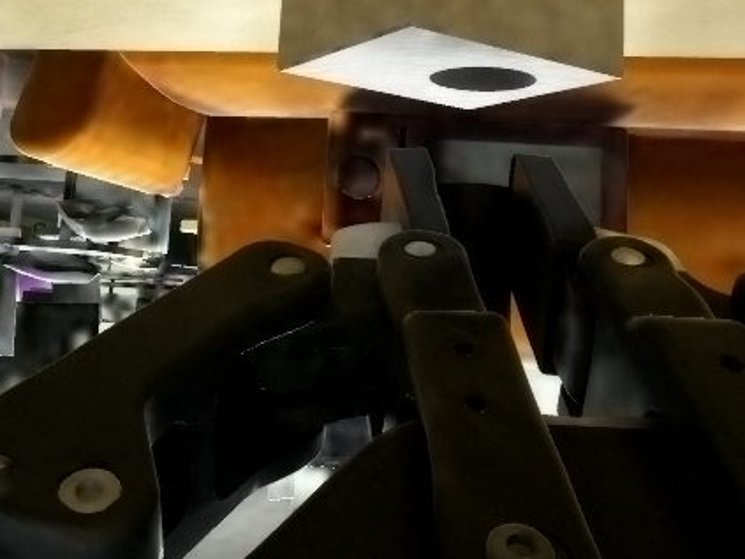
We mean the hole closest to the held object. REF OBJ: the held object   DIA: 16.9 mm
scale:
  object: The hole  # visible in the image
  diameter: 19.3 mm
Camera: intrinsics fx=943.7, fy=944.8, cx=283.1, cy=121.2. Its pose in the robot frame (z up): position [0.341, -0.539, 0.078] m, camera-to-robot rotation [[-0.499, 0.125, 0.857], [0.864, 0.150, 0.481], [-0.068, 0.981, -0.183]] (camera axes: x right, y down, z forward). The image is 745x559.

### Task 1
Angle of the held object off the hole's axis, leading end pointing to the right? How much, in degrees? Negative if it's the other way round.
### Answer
-1
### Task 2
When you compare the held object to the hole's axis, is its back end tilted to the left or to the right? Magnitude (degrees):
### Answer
1 deg right
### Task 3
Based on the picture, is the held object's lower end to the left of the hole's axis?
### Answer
yes
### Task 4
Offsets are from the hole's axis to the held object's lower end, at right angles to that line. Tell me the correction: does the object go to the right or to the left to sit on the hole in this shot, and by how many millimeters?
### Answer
To the right, 2.2 millimeters
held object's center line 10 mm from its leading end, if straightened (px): [464, 246]
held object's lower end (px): [466, 190]
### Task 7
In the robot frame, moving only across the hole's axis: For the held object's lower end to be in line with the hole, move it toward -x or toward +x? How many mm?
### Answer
1.3 mm -x
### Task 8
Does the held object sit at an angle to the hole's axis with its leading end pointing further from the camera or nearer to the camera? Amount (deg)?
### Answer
3 deg further
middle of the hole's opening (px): [482, 79]
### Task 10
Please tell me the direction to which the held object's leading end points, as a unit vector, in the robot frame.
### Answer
[0.05, 0.01, -1.00]
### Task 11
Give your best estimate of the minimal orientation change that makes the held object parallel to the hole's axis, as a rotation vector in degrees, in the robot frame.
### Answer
[-1, 3, 0]
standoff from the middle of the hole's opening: 20.5 mm
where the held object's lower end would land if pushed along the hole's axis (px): [470, 79]
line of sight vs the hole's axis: 76 deg
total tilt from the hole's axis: 3 deg
